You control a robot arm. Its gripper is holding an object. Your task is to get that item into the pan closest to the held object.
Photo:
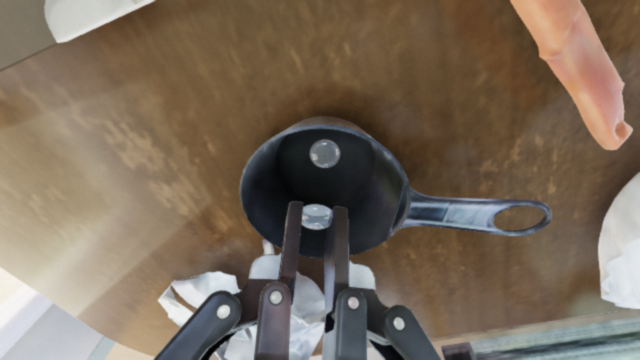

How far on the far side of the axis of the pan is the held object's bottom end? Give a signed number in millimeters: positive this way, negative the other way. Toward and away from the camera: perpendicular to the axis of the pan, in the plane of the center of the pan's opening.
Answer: 0.6

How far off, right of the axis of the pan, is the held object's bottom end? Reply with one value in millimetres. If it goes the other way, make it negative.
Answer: -3.6

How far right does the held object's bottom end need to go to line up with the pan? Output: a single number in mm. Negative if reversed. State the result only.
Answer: 3.6

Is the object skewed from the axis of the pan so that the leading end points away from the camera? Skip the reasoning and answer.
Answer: No

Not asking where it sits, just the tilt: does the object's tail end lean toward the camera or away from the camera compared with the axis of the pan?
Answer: Away

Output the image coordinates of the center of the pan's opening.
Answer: [323, 202]

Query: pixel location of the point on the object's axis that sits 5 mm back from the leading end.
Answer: [315, 219]

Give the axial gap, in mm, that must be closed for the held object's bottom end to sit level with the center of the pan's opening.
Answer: 6.8 mm

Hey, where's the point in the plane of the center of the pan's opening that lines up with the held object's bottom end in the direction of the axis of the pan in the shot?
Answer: [317, 202]

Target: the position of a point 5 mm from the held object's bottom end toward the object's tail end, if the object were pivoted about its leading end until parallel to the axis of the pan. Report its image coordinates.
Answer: [315, 217]
